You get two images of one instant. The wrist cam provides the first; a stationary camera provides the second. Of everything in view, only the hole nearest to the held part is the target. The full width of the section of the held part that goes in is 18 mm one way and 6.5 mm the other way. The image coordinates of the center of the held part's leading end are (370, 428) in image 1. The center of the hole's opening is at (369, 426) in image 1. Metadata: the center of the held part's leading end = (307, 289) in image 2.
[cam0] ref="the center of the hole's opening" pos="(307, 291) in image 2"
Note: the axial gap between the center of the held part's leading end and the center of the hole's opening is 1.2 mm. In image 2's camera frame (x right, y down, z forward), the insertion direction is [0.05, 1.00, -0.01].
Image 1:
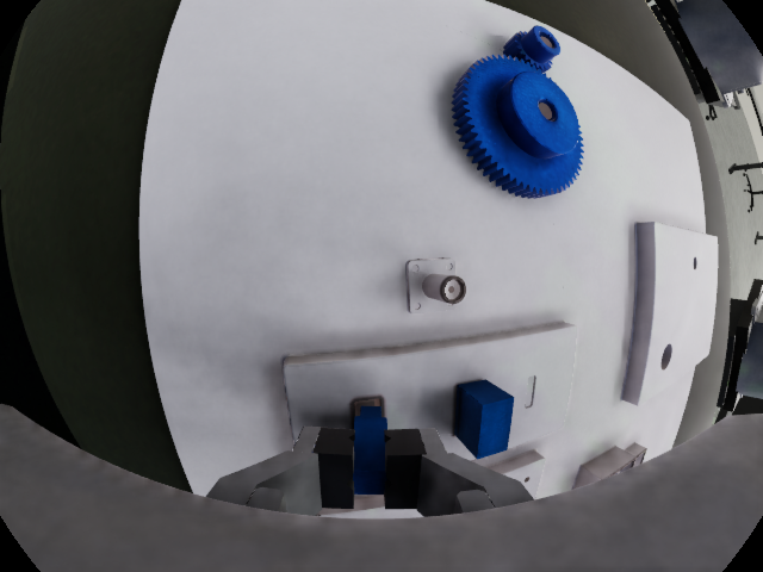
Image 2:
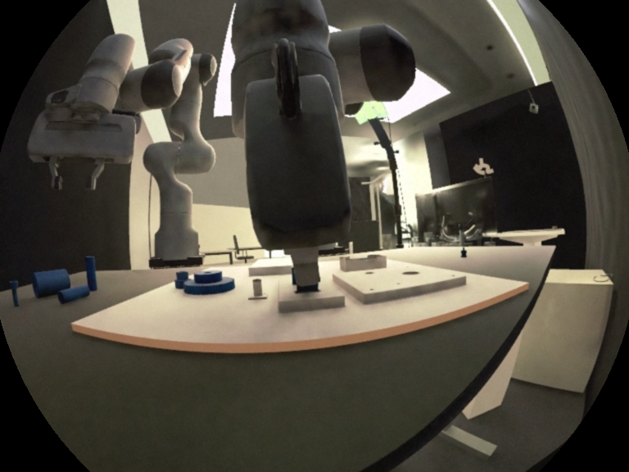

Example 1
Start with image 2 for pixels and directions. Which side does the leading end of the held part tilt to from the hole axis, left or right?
left

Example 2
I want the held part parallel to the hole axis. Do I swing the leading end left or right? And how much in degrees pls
right, 4°

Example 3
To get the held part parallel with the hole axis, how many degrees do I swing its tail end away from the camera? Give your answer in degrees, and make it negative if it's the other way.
11

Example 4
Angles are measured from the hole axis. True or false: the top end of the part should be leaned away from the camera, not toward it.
True

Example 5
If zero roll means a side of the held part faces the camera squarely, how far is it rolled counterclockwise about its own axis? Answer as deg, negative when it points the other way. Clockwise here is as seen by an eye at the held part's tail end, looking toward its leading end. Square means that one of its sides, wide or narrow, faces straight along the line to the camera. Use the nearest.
4

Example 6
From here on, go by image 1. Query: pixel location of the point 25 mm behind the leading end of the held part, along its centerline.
(370, 480)

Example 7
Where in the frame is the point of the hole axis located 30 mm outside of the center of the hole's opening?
(391, 484)

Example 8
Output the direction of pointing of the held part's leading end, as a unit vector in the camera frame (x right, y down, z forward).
[-0.03, -0.14, 0.99]

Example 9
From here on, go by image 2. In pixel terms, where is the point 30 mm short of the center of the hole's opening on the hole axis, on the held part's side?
(305, 256)

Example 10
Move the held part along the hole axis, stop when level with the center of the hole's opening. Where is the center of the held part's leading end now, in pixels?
(307, 291)

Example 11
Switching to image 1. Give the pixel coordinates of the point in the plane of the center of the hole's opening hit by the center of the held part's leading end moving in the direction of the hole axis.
(370, 426)

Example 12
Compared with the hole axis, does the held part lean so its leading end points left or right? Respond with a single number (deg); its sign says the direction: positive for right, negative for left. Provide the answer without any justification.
12

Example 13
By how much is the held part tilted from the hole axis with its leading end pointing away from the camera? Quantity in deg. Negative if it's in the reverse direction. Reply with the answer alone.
0
